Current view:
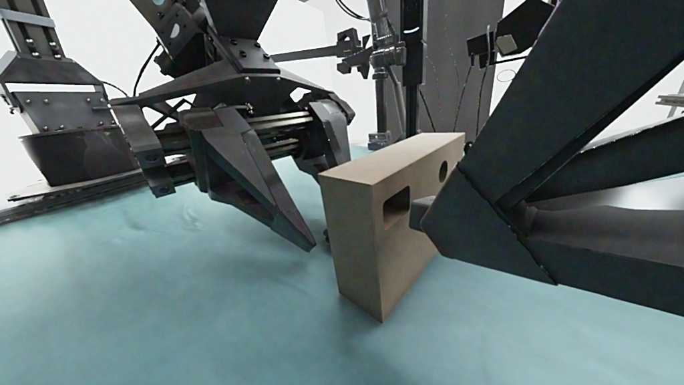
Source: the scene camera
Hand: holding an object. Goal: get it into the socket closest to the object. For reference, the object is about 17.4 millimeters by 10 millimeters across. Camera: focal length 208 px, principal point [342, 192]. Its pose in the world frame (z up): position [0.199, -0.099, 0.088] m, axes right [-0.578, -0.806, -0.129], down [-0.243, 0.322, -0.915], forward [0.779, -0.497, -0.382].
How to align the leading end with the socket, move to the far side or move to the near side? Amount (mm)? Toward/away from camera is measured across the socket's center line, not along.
1.7 mm to the near side
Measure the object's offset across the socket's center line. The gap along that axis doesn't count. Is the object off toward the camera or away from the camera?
away from the camera
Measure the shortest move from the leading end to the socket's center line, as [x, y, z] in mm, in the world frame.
[-0.3, 1.7, 0.4]
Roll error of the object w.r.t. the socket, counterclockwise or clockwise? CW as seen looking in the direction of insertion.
clockwise
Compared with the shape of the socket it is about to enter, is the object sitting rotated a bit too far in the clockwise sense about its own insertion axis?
Yes
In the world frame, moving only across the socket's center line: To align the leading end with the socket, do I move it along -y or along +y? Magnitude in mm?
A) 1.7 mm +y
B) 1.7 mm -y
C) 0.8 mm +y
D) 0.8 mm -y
A
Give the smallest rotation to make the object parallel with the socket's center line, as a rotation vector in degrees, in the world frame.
[0, -2, 1]
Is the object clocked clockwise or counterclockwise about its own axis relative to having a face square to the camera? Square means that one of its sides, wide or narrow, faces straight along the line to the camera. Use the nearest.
counterclockwise
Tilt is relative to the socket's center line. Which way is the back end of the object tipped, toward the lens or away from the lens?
Toward the lens
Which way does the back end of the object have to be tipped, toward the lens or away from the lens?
Away from the lens
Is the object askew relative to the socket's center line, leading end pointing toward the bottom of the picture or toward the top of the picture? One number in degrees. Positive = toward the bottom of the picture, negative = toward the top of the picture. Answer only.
1
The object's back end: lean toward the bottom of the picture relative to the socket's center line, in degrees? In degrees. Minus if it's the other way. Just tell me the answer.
-1
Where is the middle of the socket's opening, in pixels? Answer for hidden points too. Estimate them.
[397, 206]
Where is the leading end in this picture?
[420, 210]
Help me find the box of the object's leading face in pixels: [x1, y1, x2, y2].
[406, 194, 432, 229]
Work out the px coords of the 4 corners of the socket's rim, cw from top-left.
[382, 202], [409, 184], [409, 210], [384, 231]
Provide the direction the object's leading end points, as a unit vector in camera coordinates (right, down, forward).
[-0.69, -0.15, 0.71]
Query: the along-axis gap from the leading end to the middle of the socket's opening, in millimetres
8.2
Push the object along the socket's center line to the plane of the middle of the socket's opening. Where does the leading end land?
[400, 205]
